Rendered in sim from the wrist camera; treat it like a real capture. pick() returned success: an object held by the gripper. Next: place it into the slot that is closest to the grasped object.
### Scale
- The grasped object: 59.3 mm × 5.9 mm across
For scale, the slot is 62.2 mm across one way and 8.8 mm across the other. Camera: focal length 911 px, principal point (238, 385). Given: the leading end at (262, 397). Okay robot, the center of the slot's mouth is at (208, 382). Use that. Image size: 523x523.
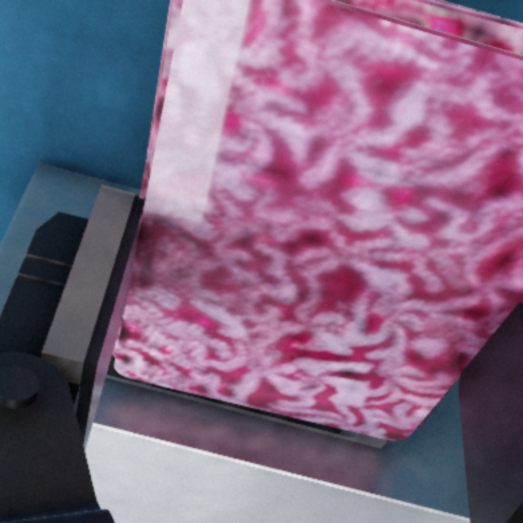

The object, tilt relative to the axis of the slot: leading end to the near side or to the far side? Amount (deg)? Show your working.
If it were straight, the object would be seen about 37° from end-on
It's seen about 32° from end-on
Its rear end leans 37 - 32 = 5° to the near side, so its leading end points to the far side
=> 5° to the far side
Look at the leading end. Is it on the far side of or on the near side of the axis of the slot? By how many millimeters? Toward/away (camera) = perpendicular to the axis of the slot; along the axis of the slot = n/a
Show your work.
Leading end at (262, 397), slot at (208, 382)
Gap along the axis ≈ 4.7 mm
Pushed straight in, it lands at (257, 411)
Its miss has a component of 11.8 px to the near side
Scale that way ≈ 4.09 px/mm
Offset = 11.8 / 4.09 = 2.9 mm
=> 2.9 mm to the near side
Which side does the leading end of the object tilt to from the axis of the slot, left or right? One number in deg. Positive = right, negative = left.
-2
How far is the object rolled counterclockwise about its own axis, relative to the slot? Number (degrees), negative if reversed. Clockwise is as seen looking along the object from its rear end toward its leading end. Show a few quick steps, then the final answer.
Across its leading end, its midline runs from (121, 364) to (399, 429)
Matched to the slot, that would run from (122, 359) to (399, 434)
So it's rolled about 2° counterclockwise
=> 2
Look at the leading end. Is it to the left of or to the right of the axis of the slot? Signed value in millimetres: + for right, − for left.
10.8
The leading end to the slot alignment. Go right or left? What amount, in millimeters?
10.8 mm left
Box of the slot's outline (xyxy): [47, 325, 360, 439]
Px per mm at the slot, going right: 5.1
